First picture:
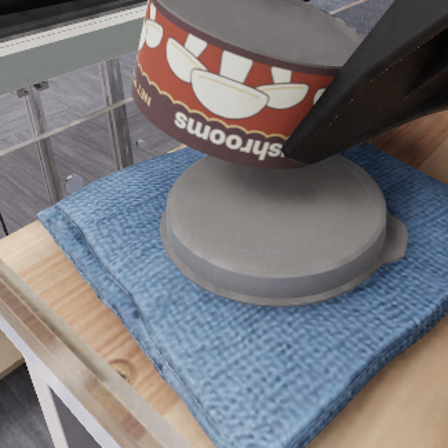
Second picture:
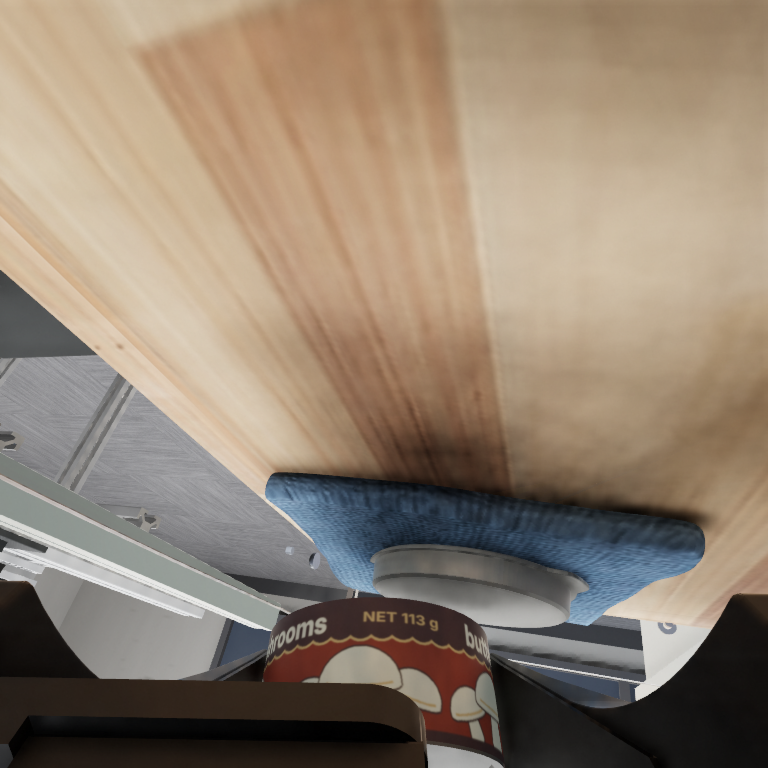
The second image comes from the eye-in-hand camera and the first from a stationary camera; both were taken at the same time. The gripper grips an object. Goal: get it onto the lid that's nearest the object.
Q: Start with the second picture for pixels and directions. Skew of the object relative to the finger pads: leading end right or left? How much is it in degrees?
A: 0°
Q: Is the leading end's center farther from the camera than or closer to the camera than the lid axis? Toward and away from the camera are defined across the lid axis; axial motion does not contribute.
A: closer
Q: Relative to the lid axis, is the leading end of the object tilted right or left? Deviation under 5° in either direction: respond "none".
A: left
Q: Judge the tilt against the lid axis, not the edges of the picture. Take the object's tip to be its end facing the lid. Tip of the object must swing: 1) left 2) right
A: 2
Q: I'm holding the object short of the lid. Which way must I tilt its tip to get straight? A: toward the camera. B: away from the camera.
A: A
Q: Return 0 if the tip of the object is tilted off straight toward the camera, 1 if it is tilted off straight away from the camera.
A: 1
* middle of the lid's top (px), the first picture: (275, 194)
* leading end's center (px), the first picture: (237, 105)
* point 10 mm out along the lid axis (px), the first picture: (276, 165)
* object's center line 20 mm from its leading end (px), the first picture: (255, 47)
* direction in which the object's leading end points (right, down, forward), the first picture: [-0.29, 0.84, 0.45]
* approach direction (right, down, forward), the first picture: [0.00, 0.88, 0.48]
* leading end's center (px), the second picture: (378, 645)
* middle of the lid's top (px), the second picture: (466, 604)
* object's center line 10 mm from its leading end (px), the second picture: (377, 683)
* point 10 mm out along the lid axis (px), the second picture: (463, 639)
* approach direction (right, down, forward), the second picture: [0.18, -0.81, 0.55]
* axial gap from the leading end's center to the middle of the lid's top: 17 mm
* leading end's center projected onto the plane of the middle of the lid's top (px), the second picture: (388, 587)
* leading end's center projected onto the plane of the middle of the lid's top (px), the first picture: (238, 152)
